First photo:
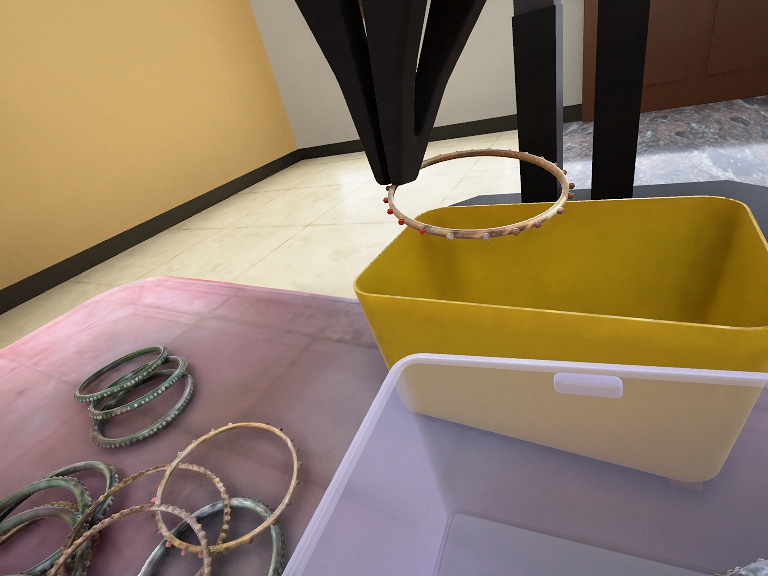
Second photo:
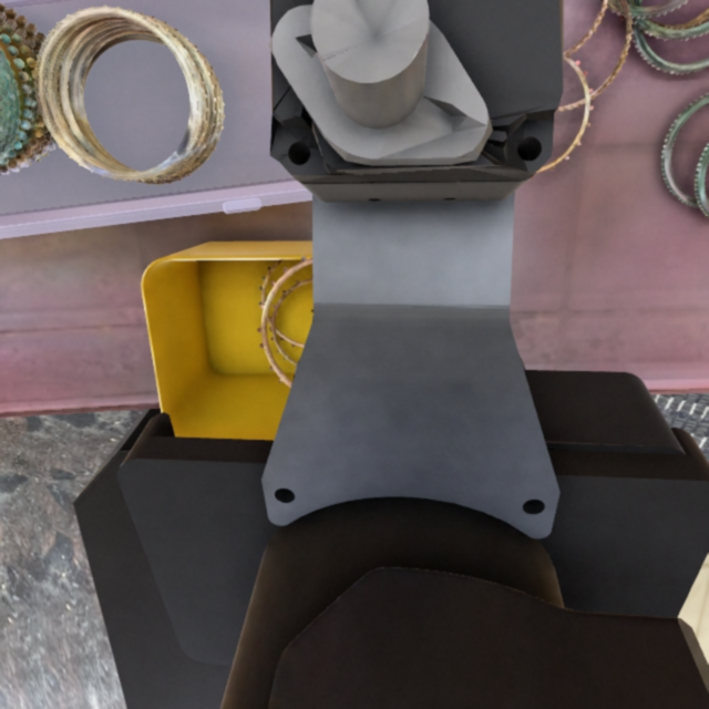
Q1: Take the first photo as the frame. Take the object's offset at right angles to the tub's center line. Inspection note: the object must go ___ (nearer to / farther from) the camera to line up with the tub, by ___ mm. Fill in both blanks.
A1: Farther from, 14.8 mm
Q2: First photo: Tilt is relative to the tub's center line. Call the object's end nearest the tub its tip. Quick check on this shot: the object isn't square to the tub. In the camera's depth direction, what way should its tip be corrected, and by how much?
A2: Toward the camera, 9°
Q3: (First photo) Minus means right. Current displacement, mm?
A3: 19.2 mm
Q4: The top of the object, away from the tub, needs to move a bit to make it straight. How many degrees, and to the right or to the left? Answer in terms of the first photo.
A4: 7° to the left
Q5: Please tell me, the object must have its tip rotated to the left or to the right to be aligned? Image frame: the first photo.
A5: To the right.
